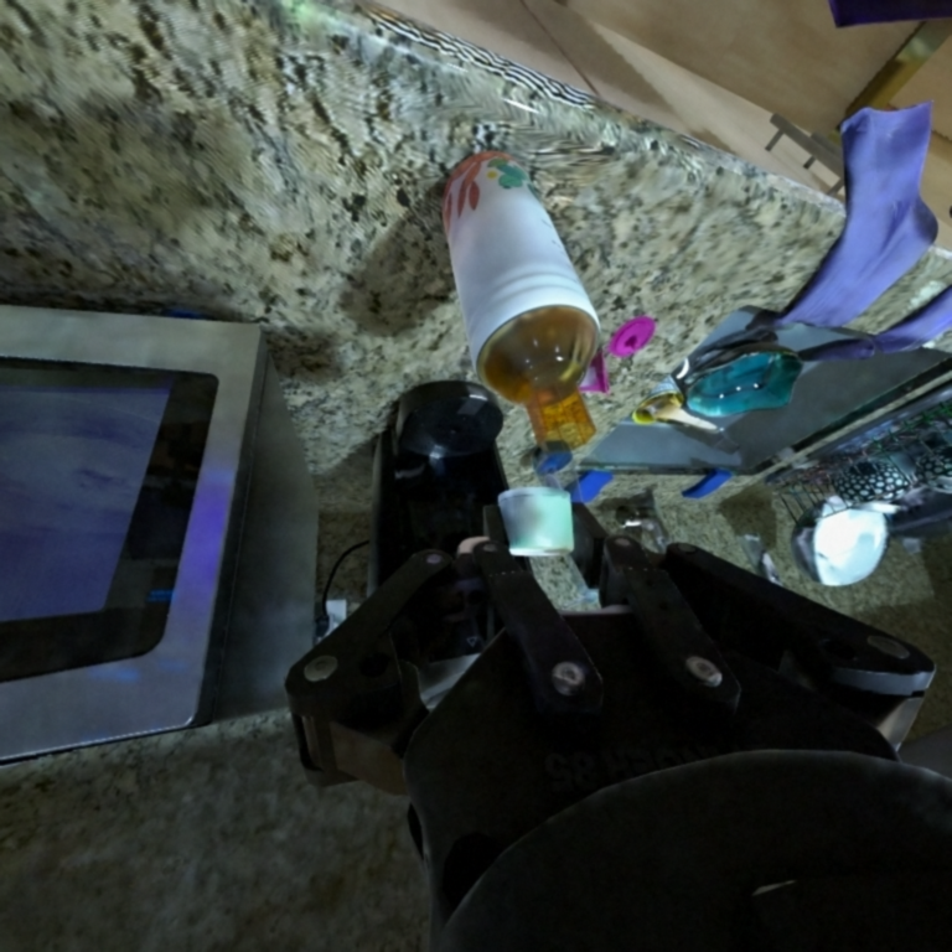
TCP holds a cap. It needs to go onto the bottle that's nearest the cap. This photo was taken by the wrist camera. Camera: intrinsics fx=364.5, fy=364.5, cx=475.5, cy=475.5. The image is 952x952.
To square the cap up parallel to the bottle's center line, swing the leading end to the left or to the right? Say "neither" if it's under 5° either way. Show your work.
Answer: Leading end at [533, 496]
20 mm back along its center line: [535, 541]
If it were straight, that would be at [544, 538]
The difference has a component of 10.4 px to the left
At about 2.35 px/mm, that's 10.4 / 2.35 = 4.4 mm
Its back end leans asin(4.4 / 20) = 13° that way, so its leading end points to the right
Answer: Left
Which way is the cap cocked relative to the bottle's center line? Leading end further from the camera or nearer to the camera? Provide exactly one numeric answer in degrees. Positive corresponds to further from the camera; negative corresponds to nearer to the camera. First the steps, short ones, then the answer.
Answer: Leading end at [533, 496]
20 mm back along its center line: [535, 541]
If it were straight, that would be at [544, 538]
The difference has a component of 1.4 px further from the camera
At about 0.69 px/mm, that's 1.4 / 0.69 = 2.0 mm
Its back end leans asin(2.0 / 20) = 6° that way, so its leading end points nearer to the camera
Answer: -6
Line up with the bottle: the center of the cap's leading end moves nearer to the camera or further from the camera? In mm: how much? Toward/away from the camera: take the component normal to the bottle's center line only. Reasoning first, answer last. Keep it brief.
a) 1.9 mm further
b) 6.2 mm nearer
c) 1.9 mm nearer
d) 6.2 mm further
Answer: Leading end at [533, 496], bottle at [566, 438]
Gap along the axis ≈ 20.3 mm
Pushed straight on, it lands at [523, 458]
Its miss has a component of 6.6 px further from the camera
Scale that way ≈ 1.06 px/mm
Offset = 6.6 / 1.06 = 6.2 mm
Answer: b
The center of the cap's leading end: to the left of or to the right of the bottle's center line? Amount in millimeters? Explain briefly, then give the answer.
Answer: Leading end at [533, 496], bottle at [566, 438]
Gap along the axis ≈ 20.3 mm
Pushed straight on, it lands at [523, 458]
Its miss has a component of 47.2 px to the left
Scale that way ≈ 2.21 px/mm
Offset = 47.2 / 2.21 = 21.4 mm
Answer: Left, 21.4 mm
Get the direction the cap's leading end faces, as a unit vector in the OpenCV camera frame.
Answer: [0.02, -0.95, 0.32]
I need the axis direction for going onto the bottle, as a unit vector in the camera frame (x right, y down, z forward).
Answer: [-0.16, -0.87, 0.46]
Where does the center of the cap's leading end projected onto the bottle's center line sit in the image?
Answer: [580, 477]
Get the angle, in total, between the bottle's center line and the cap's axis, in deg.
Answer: 14°
